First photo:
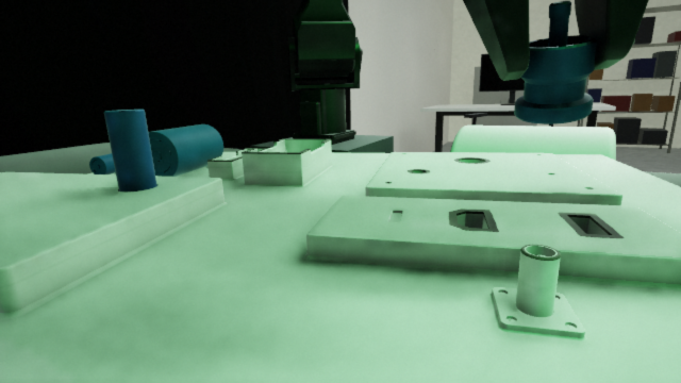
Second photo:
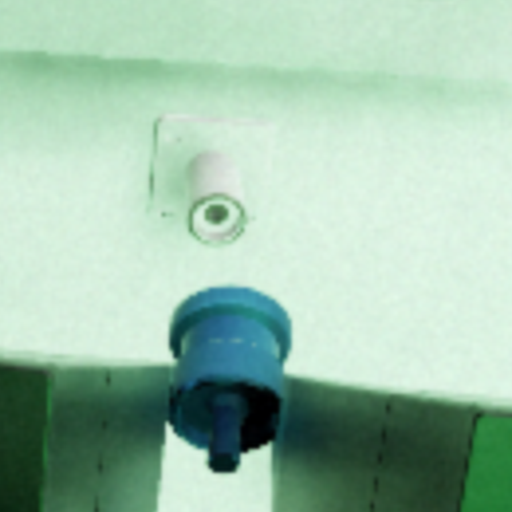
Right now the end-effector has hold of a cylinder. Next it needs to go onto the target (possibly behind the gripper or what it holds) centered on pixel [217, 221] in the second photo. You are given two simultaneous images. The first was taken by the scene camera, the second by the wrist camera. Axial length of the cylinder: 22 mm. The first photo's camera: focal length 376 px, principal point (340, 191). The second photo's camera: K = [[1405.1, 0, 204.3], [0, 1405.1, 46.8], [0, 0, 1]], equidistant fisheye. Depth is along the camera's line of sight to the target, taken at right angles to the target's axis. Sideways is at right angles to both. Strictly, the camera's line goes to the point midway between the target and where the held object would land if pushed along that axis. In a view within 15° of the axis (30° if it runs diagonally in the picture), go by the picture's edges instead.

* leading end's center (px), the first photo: (551, 113)
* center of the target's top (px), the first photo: (540, 250)
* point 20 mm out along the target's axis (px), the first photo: (550, 167)
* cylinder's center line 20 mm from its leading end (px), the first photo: (559, 14)
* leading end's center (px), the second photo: (230, 326)
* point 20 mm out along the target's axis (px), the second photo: (226, 292)
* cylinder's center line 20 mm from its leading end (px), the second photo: (224, 451)
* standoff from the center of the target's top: 31.5 mm
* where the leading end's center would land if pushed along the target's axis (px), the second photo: (215, 209)
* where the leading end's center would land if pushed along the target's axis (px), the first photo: (536, 247)

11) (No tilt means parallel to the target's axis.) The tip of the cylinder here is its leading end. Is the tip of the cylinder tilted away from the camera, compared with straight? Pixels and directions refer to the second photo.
No

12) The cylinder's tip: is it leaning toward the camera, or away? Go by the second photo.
toward

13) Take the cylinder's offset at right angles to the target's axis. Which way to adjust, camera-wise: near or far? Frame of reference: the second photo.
Far.

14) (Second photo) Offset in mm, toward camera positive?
1.9 mm

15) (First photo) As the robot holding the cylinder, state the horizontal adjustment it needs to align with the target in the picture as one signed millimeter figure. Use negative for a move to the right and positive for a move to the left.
-0.9 mm

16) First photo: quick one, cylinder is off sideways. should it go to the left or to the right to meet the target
to the right

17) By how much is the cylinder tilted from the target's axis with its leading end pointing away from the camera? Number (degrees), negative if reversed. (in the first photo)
+14

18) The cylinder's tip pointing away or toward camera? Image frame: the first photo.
away
